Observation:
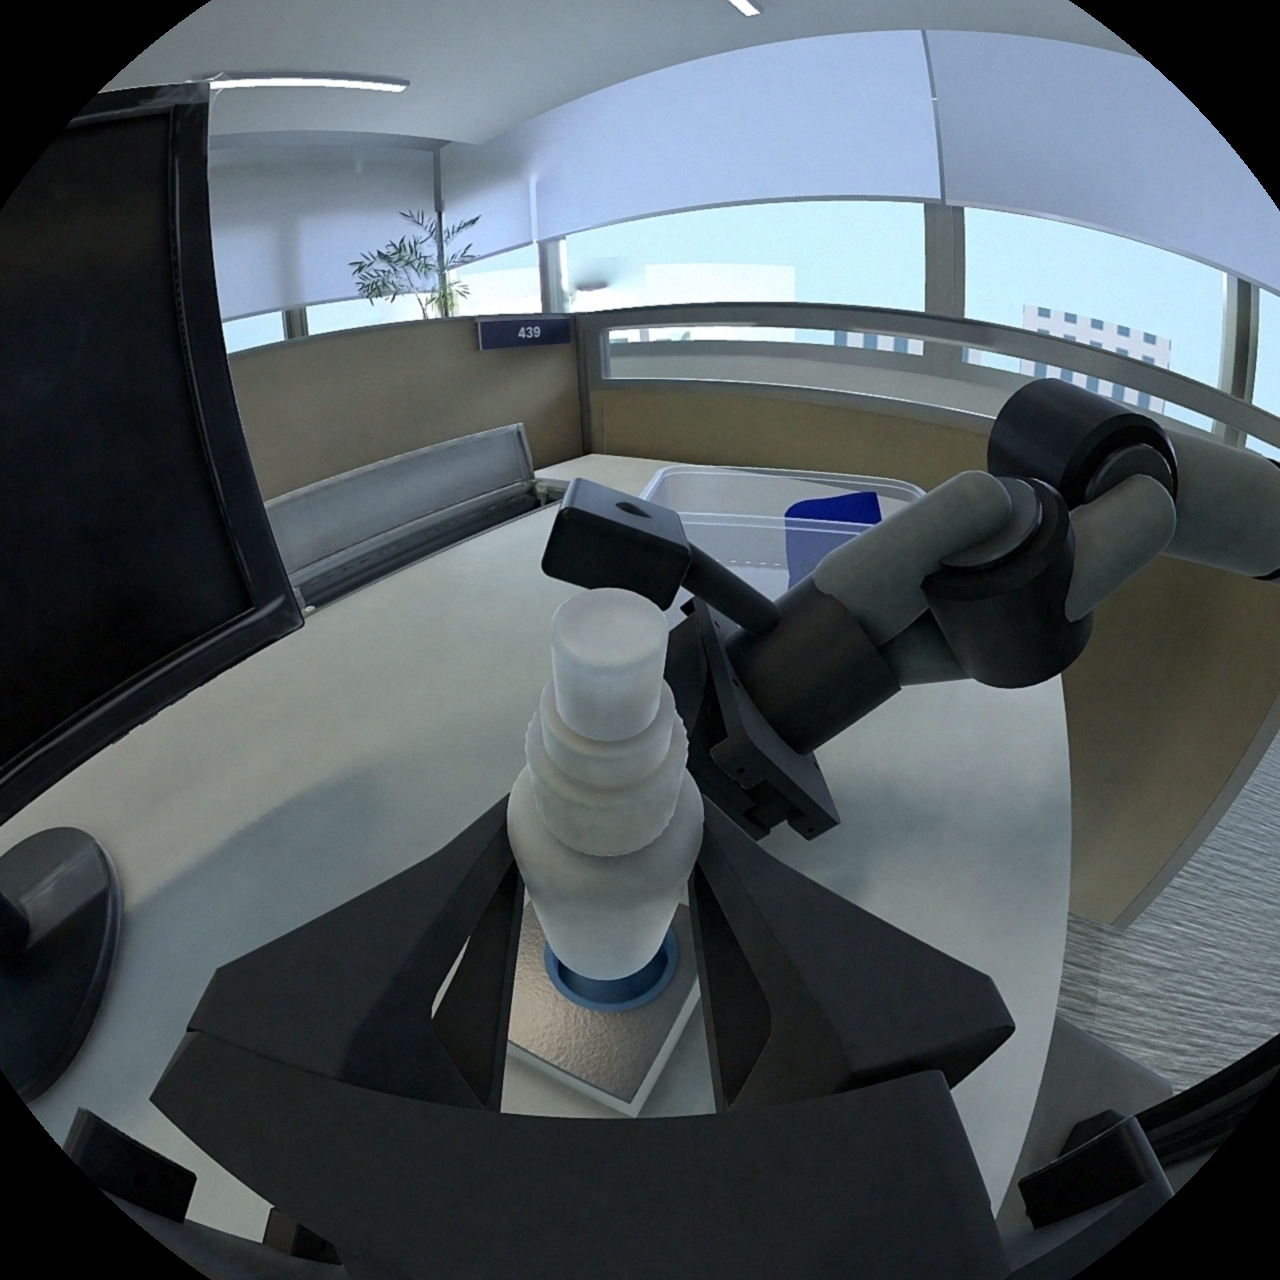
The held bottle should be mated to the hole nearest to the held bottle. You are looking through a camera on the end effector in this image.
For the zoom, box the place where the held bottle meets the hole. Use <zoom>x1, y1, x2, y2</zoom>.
<zoom>310, 520, 930, 1140</zoom>
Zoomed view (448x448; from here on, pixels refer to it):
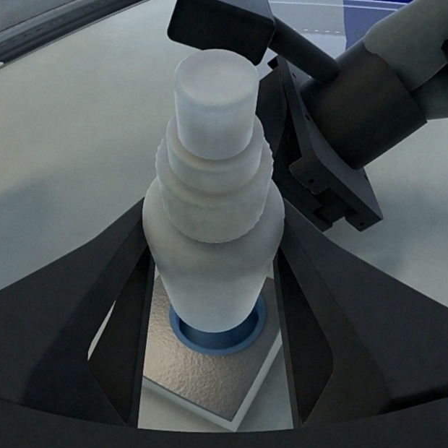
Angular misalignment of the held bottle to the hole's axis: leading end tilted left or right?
Left
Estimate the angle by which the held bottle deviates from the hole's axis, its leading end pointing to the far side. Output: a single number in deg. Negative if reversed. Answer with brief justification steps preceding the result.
If it were straight, the held bottle would be seen about 29° from end-on
It's seen about 15° from end-on
Its back end leans 29 - 15 = 14° to the near side, so its leading end points to the far side
=> 14
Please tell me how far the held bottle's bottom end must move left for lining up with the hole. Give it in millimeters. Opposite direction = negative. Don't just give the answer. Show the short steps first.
Leading end at (213, 292), hole at (216, 311)
Gap along the axis ≈ 19.6 mm
Pushed straight in, it lands at (216, 311)
Its miss has a component of 0.2 px left
Scale that way ≈ 2.18 px/mm
Offset = 0.2 / 2.18 = 0.1 mm
=> -0.1
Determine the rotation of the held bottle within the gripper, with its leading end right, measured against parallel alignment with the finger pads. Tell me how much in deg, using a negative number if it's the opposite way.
-1
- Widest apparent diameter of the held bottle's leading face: 85 px
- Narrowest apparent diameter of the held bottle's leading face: 78 px
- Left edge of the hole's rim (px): (175, 317)
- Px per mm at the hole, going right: 2.2
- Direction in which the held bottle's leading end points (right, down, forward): [-0.06, 0.72, 0.69]
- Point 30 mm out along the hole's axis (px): (211, 280)
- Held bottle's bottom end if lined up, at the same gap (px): (213, 292)
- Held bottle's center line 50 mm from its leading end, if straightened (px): (200, 220)
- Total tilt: 14°
